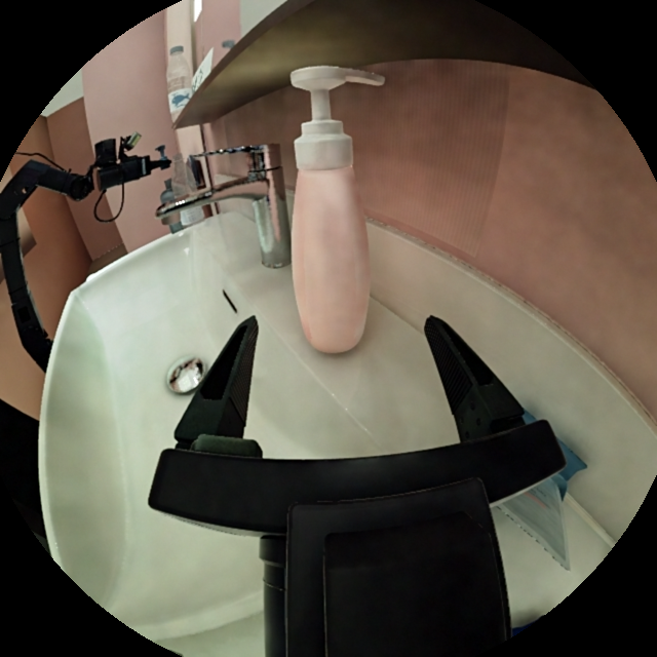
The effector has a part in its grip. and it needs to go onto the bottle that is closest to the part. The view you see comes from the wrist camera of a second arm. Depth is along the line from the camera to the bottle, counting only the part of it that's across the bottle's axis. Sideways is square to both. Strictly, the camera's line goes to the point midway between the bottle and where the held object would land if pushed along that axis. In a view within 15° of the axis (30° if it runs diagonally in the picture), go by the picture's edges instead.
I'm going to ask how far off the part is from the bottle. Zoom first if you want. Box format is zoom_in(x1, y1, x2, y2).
zoom_in(110, 100, 220, 210)
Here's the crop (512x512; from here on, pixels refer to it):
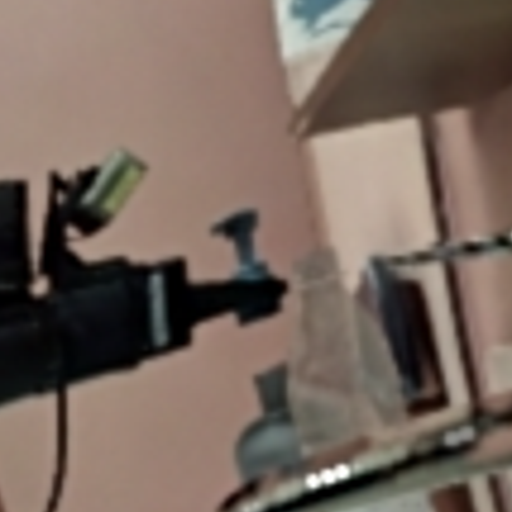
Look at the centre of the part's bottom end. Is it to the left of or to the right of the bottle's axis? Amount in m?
Can't tell exactly from this view: probably between 0.0080 m left and 0.0040 m right. I'd look again from closer, or from another side.
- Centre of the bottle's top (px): (270, 368)
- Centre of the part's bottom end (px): (261, 319)
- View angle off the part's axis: 88°
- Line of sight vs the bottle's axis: 86°
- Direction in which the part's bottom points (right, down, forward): [0.03, 0.70, 0.71]
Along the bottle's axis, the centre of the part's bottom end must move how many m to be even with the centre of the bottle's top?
Can't tell exactly from this far: roughly 0.0130 to 0.0920 m. A closer look would help.
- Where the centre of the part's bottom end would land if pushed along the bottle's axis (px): (273, 367)
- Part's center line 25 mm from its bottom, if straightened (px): (252, 282)
